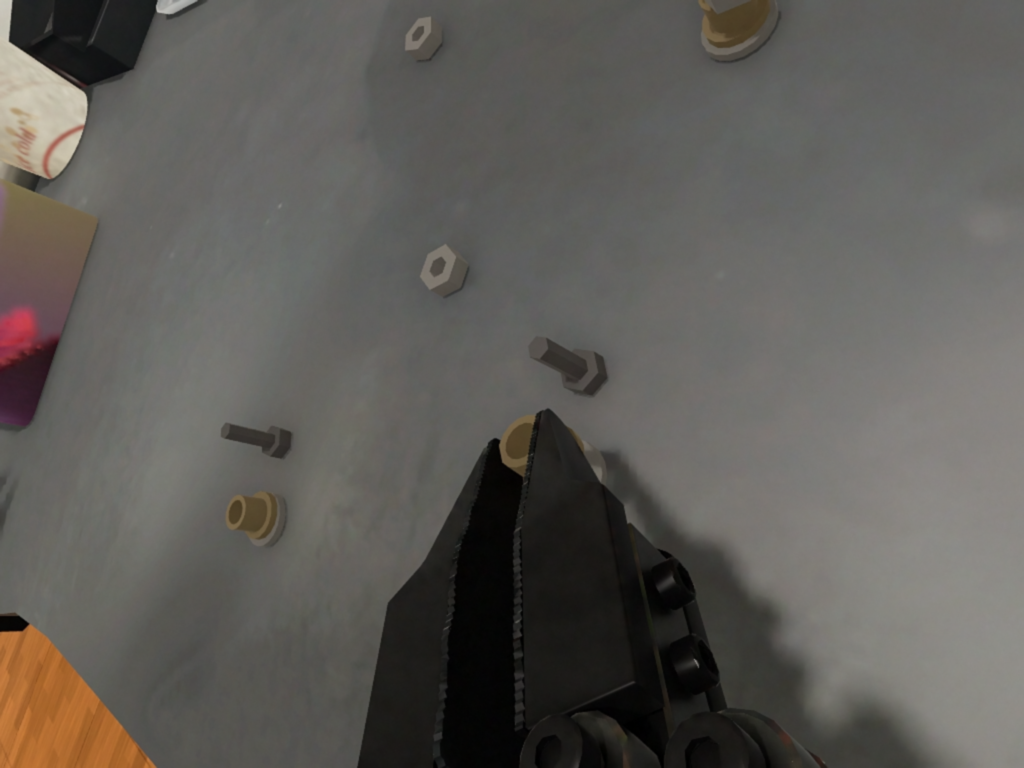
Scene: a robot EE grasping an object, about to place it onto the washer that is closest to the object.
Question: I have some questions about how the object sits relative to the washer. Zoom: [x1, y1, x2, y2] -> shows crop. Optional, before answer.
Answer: [470, 360, 730, 620]
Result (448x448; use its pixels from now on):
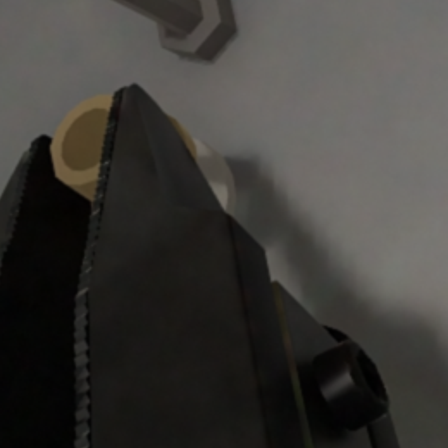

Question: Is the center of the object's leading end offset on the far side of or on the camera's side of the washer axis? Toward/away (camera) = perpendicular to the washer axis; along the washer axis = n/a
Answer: Camera's side

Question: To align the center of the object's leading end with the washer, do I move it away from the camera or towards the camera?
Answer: Away

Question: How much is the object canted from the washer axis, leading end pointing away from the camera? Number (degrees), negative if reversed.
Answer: -8

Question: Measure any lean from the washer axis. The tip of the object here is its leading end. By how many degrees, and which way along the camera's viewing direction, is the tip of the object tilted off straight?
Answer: 8° toward the camera

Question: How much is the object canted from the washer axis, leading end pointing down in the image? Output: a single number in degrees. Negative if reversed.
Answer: 13

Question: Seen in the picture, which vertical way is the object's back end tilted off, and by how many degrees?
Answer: Up, 13°
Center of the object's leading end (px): (140, 177)
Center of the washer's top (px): (169, 200)
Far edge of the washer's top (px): (117, 183)
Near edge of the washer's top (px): (225, 217)
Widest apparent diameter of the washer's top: 133 px
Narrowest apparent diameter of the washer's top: 110 px
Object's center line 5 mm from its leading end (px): (112, 156)
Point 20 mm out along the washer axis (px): (68, 170)
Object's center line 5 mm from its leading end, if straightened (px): (113, 168)
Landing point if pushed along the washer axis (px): (223, 203)
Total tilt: 15°
